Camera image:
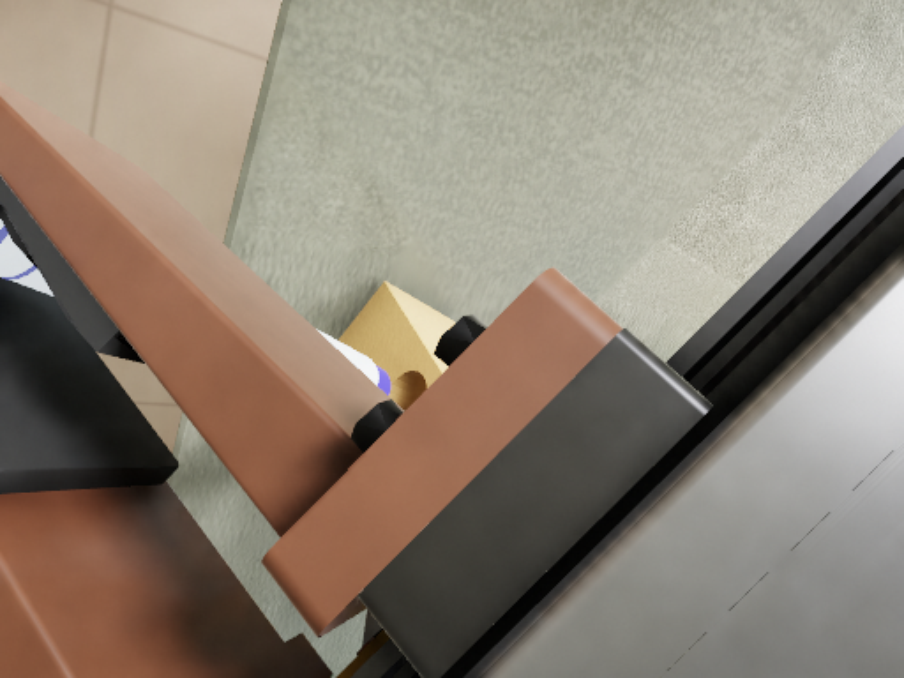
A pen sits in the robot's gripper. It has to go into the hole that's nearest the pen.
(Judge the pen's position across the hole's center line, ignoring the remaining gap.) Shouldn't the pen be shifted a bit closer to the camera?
Yes

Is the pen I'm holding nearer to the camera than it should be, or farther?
It's farther than it should be.

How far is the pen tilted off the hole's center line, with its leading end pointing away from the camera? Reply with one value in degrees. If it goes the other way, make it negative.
24.1

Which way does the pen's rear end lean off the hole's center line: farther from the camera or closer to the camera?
Closer

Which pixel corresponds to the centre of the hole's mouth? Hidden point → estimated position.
(404,400)

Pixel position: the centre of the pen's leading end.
(371,388)

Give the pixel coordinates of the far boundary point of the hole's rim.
(387,393)

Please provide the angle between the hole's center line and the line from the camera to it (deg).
52.5°

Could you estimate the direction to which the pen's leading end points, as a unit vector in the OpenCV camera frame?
[0.36, 0.29, 0.88]

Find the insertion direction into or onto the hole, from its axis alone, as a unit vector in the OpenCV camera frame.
[0.68, 0.38, 0.63]

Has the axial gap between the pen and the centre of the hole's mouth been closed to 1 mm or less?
No

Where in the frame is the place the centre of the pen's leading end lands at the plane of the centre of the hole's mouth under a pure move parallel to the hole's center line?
(399,400)
